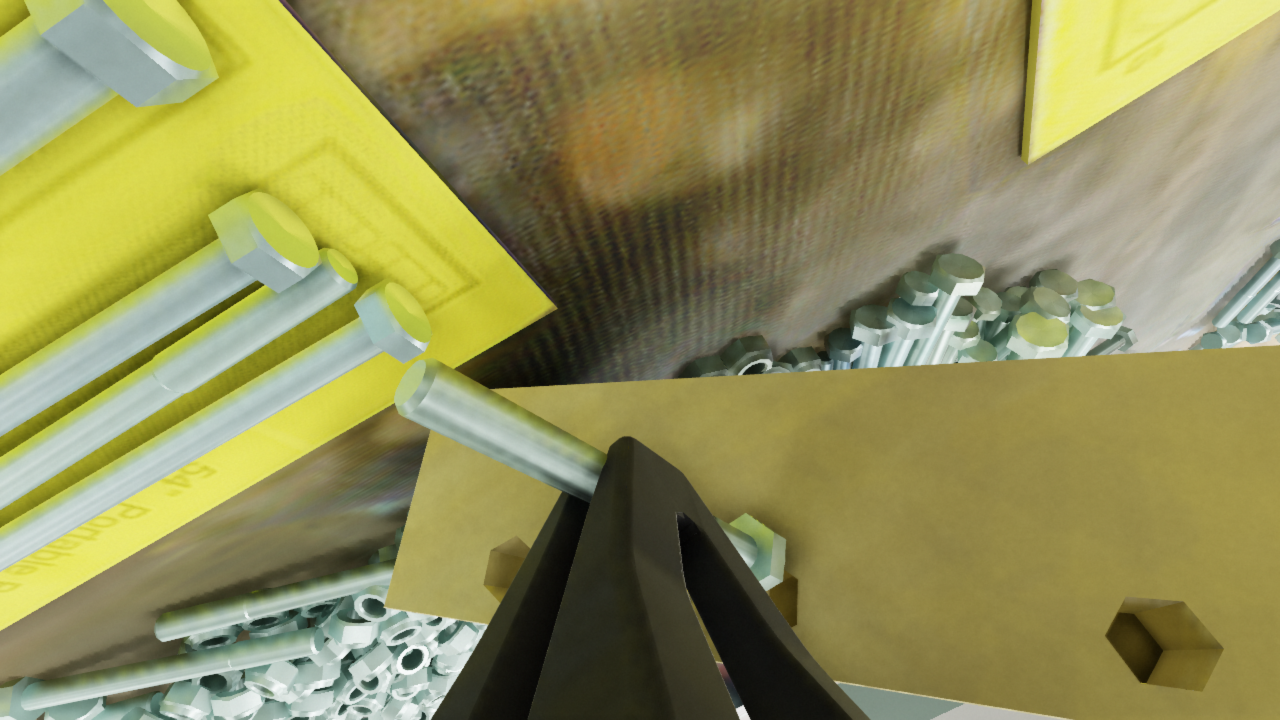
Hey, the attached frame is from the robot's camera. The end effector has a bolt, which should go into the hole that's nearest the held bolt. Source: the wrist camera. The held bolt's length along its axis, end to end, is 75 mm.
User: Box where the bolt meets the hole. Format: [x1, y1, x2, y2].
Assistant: [560, 390, 870, 700]
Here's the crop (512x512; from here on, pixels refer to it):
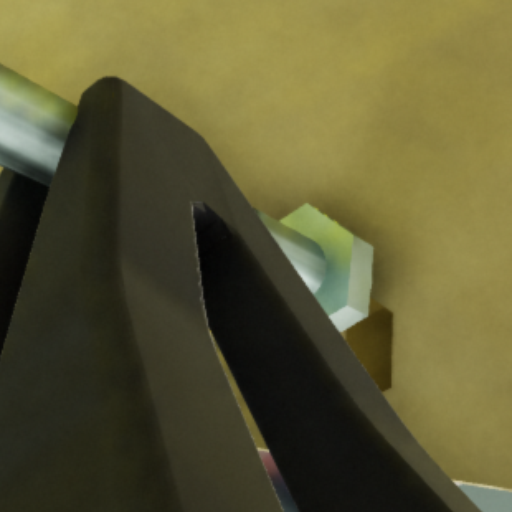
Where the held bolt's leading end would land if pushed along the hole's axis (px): (330, 284)
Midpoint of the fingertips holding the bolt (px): (110, 135)
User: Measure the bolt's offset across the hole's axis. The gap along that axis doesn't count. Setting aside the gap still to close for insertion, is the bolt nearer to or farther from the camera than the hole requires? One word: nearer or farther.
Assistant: farther
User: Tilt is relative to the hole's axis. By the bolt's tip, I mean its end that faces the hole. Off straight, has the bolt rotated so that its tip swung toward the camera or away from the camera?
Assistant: Toward the camera
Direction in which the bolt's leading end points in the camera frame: [0.65, 0.47, 0.60]
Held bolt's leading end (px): (324, 281)
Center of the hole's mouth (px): (332, 343)
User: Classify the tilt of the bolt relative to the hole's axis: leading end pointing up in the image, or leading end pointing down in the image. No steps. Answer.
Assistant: Down
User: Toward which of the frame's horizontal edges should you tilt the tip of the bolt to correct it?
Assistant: Toward the top edge
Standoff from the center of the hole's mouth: 0.0026 m
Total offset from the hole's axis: 0.0064 m
